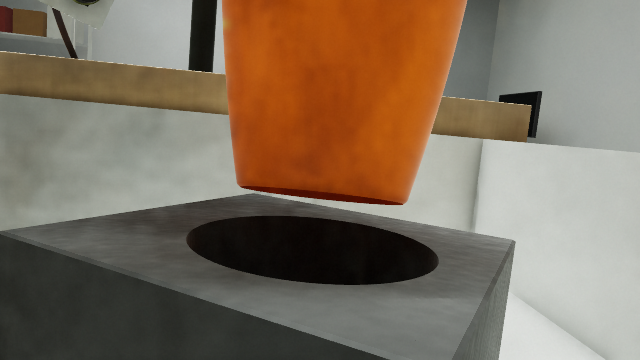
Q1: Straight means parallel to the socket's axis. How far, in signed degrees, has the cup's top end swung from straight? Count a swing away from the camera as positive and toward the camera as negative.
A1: +11°
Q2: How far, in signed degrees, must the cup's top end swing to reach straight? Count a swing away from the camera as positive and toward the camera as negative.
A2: -11°
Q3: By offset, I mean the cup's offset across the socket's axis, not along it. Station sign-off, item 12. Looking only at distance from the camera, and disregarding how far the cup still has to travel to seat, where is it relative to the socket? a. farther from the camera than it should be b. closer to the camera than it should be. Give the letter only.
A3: a
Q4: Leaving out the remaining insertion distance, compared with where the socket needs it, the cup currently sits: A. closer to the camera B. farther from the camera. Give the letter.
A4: B
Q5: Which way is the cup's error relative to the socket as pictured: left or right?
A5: Right
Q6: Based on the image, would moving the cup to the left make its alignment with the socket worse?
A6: No
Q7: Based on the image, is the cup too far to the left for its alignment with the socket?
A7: No
